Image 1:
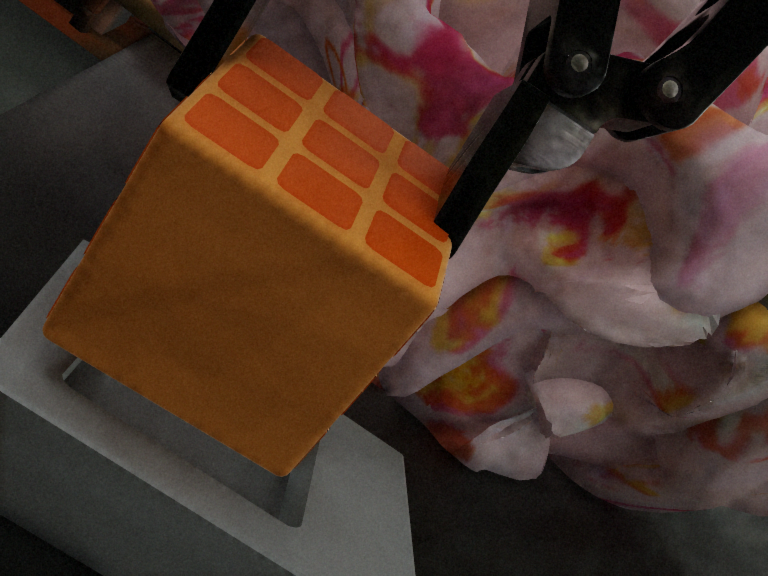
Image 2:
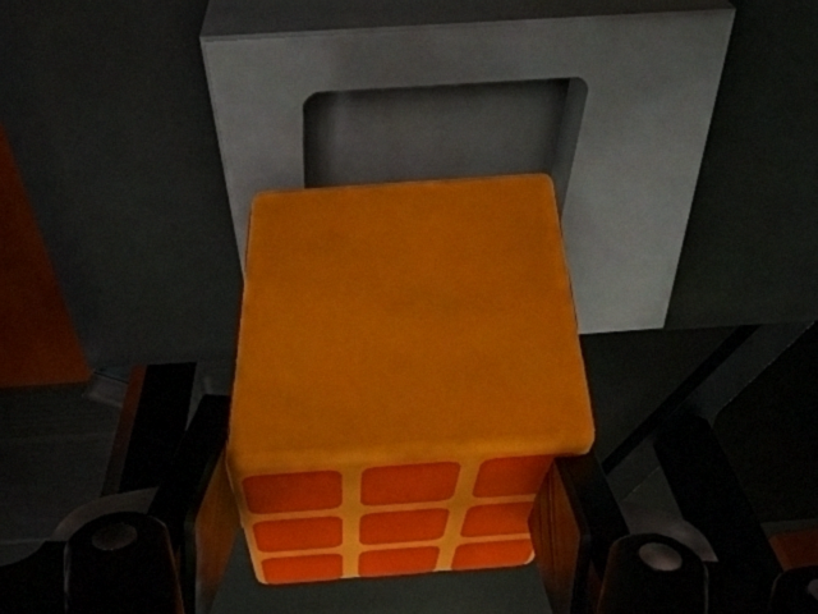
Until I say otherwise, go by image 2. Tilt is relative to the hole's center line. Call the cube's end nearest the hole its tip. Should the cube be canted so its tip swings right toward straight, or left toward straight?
Left

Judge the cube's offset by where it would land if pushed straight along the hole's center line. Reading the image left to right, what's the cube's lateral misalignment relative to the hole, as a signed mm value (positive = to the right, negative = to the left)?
-10.9 mm

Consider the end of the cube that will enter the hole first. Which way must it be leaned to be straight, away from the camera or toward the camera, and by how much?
Away from the camera, 14°

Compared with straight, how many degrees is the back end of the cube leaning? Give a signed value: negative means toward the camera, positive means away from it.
+14°

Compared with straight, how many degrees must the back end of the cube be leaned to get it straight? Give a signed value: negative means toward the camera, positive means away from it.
-14°

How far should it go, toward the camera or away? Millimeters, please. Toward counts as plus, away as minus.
+4.4 mm
